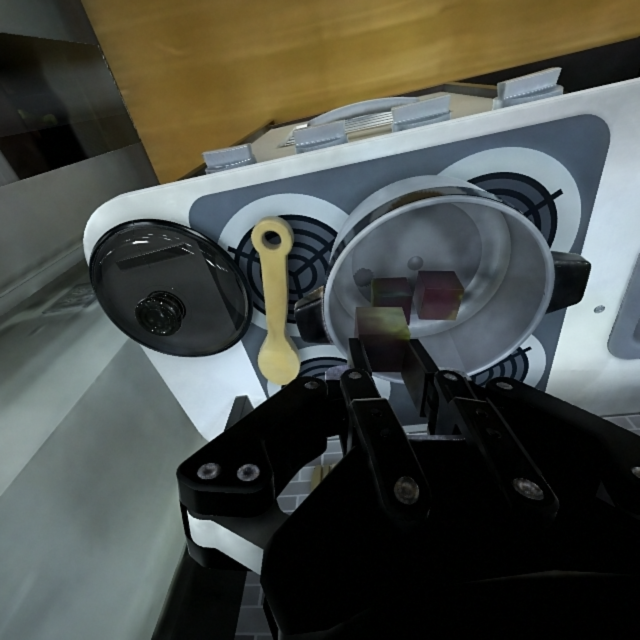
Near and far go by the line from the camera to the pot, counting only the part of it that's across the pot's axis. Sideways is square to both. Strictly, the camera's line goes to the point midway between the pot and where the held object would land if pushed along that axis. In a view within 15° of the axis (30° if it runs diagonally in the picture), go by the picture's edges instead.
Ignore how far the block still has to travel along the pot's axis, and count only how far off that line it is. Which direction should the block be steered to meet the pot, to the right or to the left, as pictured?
It should be steered to the right.
